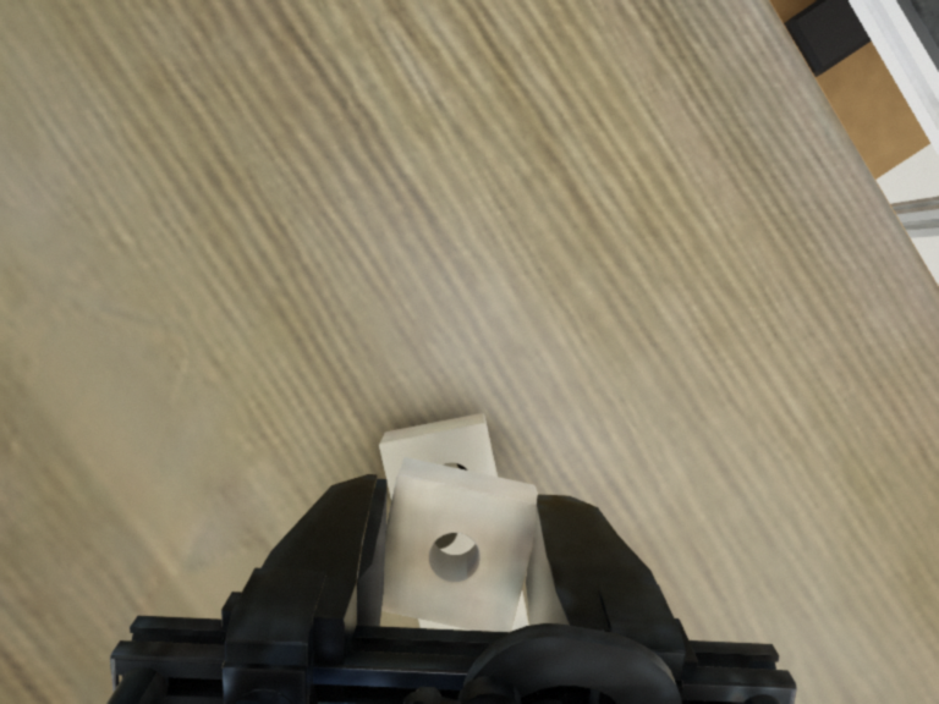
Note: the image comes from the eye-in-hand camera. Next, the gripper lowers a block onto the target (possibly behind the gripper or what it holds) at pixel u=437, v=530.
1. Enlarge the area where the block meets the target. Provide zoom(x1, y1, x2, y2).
zoom(320, 410, 550, 640)
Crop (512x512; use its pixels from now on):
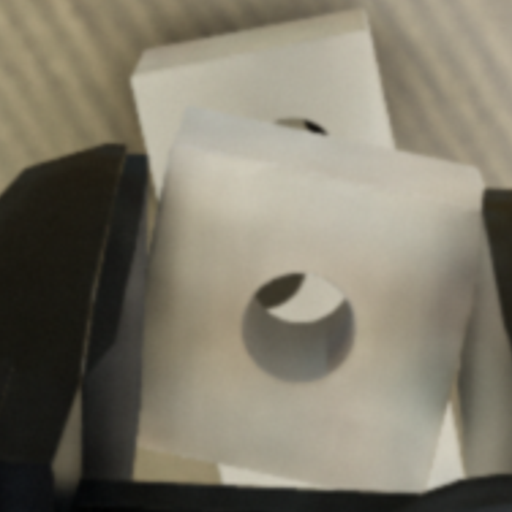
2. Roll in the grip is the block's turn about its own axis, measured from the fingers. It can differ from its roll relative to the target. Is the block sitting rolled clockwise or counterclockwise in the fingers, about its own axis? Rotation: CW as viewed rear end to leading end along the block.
clockwise
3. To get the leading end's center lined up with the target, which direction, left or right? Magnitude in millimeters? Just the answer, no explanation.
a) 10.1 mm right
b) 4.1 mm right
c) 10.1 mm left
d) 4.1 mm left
d
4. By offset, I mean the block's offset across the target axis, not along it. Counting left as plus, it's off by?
-4.1 mm
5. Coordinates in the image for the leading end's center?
(301, 273)
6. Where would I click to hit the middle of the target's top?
(260, 268)
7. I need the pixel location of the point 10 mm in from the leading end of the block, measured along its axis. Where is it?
(300, 309)
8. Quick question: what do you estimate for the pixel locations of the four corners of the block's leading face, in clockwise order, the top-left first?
(184, 102), (480, 166), (415, 439), (124, 378)
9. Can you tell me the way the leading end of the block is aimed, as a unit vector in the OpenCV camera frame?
[-0.01, -0.10, 0.99]
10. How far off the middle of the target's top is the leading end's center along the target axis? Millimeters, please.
1.3 mm
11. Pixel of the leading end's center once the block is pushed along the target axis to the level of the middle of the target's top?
(301, 268)
